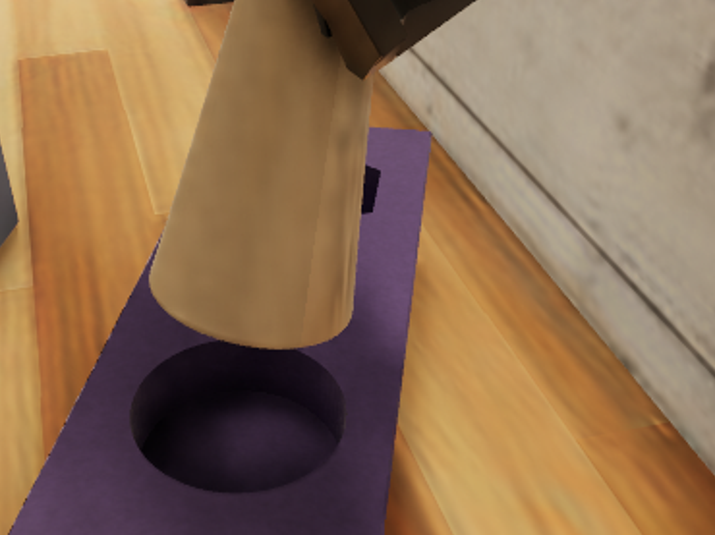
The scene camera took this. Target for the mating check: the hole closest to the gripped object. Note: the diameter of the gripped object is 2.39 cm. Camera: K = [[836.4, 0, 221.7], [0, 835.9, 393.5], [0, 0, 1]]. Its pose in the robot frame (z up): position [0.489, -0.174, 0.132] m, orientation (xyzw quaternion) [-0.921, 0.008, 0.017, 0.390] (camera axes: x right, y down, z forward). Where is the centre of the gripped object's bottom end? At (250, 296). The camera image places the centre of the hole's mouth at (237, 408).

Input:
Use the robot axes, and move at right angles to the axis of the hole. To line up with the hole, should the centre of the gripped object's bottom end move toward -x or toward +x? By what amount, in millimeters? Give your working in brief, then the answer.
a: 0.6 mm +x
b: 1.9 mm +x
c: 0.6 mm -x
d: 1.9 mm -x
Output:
Move to the right ≈ -1.9 mm, along [1.00, 0.00, 0.00]
Move away from the viewer ≈ -0.4 mm, along [0.00, 1.00, 0.00]
x: -1.9 × 1.0 + -0.4 × 0.0 = -1.9 mm
So: d
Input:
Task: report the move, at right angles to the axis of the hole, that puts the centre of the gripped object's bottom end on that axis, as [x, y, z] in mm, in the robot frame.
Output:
[-1.9, -0.4, 0.0]
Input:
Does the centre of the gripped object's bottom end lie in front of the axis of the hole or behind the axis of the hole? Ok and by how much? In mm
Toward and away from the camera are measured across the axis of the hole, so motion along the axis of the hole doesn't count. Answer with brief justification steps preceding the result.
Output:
Leading end at (250, 296), hole at (237, 408)
Gap along the axis ≈ 18.1 mm
Pushed straight in, it lands at (252, 406)
Its miss has a component of 2.1 px away from the viewer
Scale that way ≈ 5.36 px/mm
Offset = 2.1 / 5.36 = 0.4 mm
So: behind, 0.4 mm
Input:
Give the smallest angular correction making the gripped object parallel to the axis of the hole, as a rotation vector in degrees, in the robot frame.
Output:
[9, -11, 0]
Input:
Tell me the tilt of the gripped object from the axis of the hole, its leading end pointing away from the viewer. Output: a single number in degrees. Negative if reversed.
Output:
-10
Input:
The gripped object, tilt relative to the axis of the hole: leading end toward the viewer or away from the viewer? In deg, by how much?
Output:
toward, 10°
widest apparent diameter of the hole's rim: 217 px
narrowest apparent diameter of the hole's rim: 154 px
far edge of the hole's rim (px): (236, 338)
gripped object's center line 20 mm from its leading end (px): (284, 127)
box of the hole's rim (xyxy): [129, 339, 346, 492]
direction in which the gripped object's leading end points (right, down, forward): [-0.16, 0.81, 0.56]
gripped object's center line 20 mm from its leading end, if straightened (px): (247, 137)
